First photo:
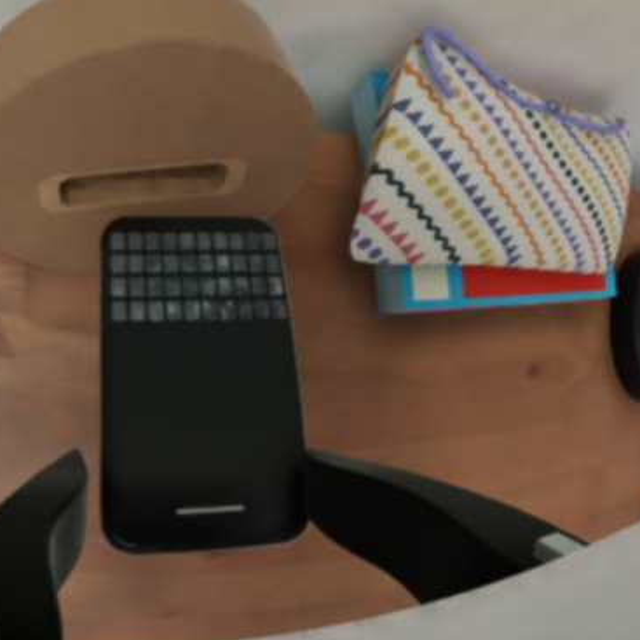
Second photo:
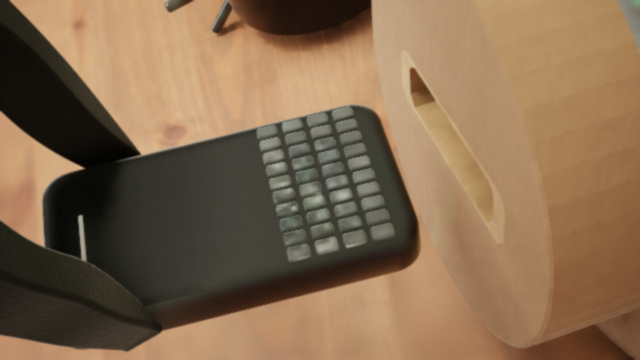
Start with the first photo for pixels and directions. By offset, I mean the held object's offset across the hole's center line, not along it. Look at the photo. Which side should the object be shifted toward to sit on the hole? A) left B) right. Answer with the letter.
A

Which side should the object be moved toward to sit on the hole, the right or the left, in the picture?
left

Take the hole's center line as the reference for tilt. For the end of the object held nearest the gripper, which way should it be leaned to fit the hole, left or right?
right

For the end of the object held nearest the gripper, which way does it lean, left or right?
left

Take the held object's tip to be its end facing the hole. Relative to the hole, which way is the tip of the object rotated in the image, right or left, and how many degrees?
Right, 8 degrees

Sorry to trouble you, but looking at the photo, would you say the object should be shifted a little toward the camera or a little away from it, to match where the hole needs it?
away

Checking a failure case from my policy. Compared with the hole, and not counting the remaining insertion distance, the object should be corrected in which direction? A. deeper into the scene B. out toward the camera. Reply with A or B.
A

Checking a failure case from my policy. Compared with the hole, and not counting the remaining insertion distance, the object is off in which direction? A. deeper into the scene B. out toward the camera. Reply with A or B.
B
